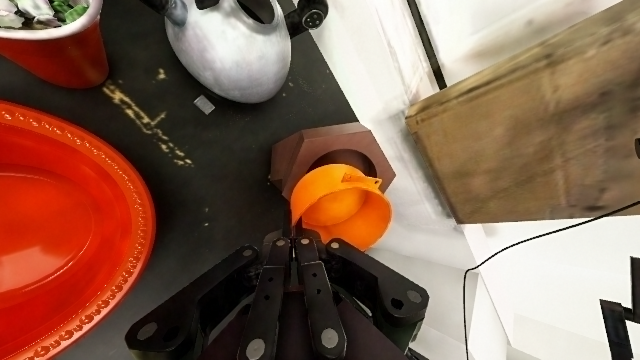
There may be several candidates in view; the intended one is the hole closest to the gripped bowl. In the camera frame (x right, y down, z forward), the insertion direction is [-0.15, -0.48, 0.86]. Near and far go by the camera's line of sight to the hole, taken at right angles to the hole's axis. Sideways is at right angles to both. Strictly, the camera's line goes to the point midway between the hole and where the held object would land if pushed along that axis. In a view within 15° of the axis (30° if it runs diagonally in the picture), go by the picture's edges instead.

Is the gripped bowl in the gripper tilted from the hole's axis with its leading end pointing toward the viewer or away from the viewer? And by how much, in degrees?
5° toward

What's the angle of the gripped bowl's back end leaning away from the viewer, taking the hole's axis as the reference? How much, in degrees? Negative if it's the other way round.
+5

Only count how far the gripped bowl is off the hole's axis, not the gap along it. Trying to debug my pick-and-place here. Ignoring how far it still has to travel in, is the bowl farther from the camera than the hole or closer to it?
Closer

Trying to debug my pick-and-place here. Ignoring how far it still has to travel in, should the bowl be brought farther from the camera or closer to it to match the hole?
Farther
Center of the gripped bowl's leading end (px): (330, 197)
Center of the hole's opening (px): (340, 185)
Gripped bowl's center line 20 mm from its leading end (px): (335, 210)
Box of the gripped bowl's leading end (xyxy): [292, 163, 366, 224]
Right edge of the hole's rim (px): (376, 170)
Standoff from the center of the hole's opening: 26.6 mm
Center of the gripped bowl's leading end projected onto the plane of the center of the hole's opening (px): (325, 183)
